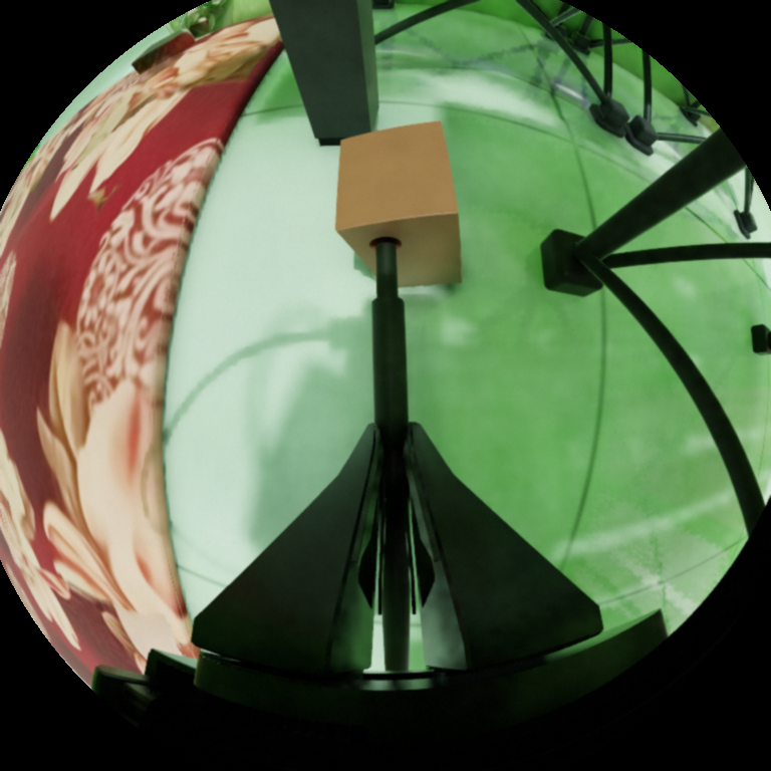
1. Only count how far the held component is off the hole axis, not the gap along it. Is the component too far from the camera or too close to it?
Too close to the camera, by 5.5 mm.
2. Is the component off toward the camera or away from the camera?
toward the camera
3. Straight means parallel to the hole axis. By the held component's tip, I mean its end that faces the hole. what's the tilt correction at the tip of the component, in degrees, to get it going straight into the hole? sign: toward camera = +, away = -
+2°
